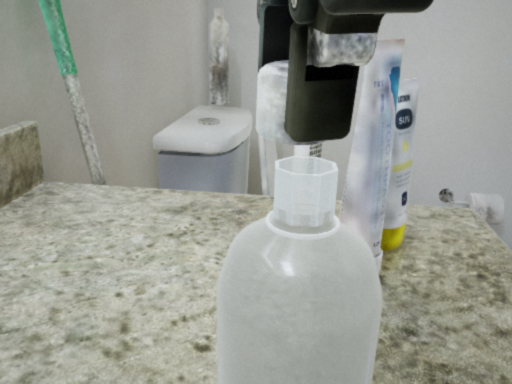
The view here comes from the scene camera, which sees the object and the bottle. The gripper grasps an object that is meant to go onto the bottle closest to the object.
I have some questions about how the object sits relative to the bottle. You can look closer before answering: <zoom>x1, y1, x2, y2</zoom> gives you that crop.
<zoom>230, 60, 390, 220</zoom>
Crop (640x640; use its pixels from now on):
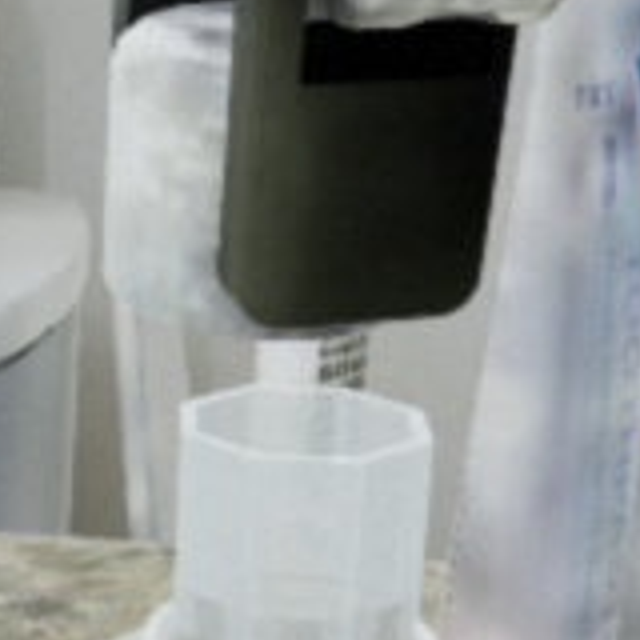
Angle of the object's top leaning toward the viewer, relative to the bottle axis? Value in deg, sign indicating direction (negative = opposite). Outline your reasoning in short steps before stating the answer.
Bottom at (258, 276)
10 mm back along its center line: (266, 171)
If it were straight, that would be at (264, 166)
The difference has a component of 3.1 px toward the viewer
At about 1.82 px/mm, that's 3.1 / 1.82 = 1.7 mm
Its top leans asin(1.7 / 10) = 10° that way, so its bottom points away from the viewer
So: +10
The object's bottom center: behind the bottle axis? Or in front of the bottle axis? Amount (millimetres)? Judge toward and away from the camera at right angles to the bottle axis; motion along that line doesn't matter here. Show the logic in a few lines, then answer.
Bottom at (258, 276), bottle at (304, 419)
Gap along the axis ≈ 10.1 mm
Pushed straight on, it lands at (251, 381)
Its miss has a component of 35.0 px away from the viewer
Scale that way ≈ 3.05 px/mm
Offset = 35.0 / 3.05 = 11.5 mm
So: 11.5 mm behind
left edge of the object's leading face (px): (104, 264)
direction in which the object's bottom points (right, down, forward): [-0.04, 0.86, 0.50]
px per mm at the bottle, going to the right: 11.4
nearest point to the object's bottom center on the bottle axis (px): (311, 307)
